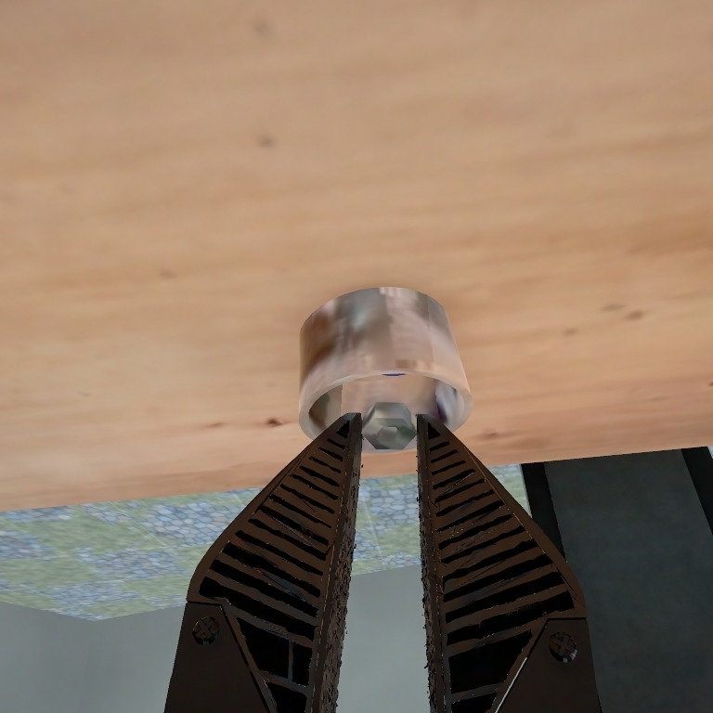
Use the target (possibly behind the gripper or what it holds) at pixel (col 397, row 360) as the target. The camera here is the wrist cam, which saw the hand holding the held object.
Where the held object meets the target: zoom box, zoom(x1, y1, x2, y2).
zoom(310, 320, 470, 480)
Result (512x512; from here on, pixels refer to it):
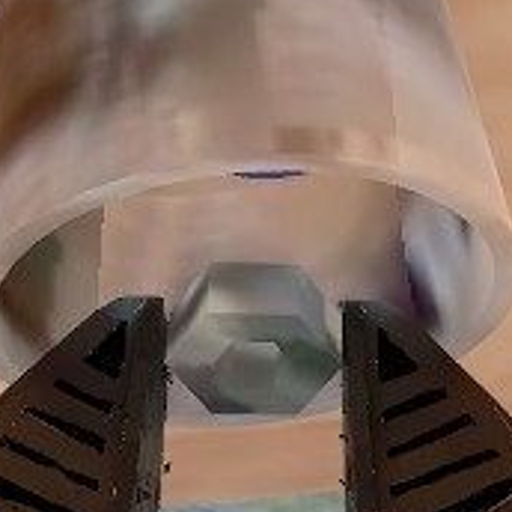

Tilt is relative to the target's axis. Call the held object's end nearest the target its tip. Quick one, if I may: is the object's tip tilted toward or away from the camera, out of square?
Away

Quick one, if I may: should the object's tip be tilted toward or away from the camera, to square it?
Toward

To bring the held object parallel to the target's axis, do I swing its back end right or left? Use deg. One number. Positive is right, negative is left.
5

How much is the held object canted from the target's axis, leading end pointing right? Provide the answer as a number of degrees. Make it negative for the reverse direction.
5

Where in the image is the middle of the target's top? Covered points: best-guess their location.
(278, 127)

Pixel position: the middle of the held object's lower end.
(254, 314)

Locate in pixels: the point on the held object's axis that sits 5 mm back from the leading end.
(253, 365)

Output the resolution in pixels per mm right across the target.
12.5

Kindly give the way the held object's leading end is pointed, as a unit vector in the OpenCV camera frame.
[0.07, -0.67, 0.74]

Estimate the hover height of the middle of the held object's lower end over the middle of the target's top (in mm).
17

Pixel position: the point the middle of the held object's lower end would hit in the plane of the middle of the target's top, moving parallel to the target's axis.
(237, 125)

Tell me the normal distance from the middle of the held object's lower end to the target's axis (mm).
3
